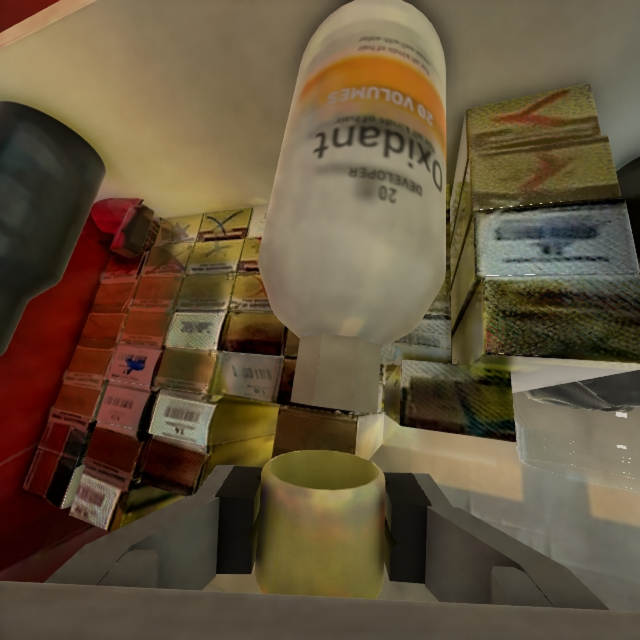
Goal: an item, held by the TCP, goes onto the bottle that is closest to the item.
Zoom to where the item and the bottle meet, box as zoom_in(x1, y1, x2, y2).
zoom_in(210, 370, 460, 620)
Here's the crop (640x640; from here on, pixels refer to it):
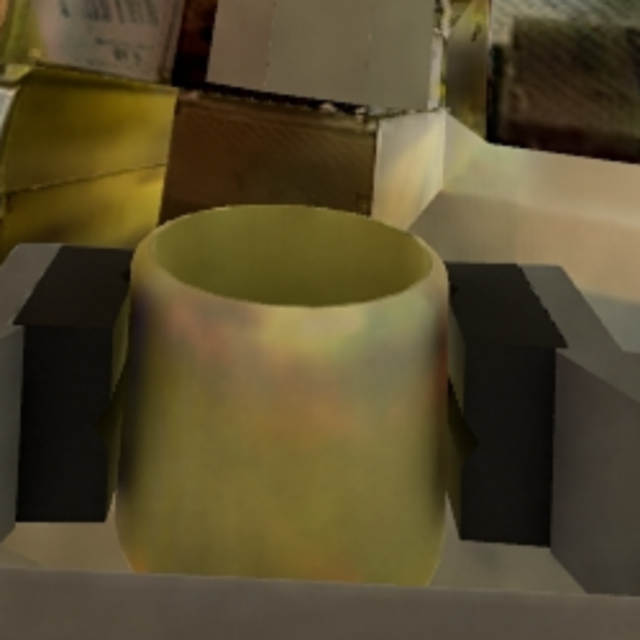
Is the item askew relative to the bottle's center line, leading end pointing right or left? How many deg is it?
5° left
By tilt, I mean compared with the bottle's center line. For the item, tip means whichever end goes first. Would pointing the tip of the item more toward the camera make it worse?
Yes
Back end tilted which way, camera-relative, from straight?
Away from the camera.
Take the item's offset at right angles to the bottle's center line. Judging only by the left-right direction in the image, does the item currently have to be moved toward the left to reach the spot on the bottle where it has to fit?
No
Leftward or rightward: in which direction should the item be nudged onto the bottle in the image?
Rightward
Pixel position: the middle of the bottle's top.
(316, 95)
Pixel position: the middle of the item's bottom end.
(289, 246)
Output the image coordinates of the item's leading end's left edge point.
(137, 236)
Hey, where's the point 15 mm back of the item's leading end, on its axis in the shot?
(284, 399)
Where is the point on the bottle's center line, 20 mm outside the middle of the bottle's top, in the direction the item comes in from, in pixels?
(297, 272)
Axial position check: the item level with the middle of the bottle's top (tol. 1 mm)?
no
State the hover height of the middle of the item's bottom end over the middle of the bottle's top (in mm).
15.8
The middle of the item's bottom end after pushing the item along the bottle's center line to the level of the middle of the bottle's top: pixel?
(306, 95)
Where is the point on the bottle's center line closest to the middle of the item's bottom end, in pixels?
(301, 233)
